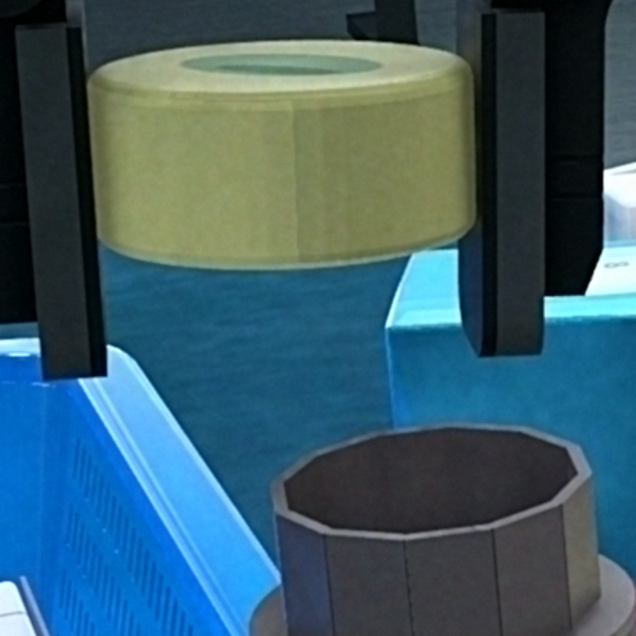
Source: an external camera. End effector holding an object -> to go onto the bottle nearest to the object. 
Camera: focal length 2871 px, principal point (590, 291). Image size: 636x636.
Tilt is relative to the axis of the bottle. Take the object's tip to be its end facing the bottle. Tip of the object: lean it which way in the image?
Right
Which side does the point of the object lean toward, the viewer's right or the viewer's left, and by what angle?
The viewer's left, 4°
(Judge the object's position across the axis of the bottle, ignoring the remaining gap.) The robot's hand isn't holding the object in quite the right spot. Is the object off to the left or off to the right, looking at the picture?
It's off to the left.
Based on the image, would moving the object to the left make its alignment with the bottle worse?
Yes
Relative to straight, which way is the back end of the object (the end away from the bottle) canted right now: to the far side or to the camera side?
Far side
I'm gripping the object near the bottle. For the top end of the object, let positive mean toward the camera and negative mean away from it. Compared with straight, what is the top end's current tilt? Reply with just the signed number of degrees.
-4
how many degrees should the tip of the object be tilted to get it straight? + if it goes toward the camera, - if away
-4°
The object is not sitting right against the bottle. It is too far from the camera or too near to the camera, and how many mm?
Too far from the camera, by 9 mm.
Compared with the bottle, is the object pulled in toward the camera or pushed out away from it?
Pushed out
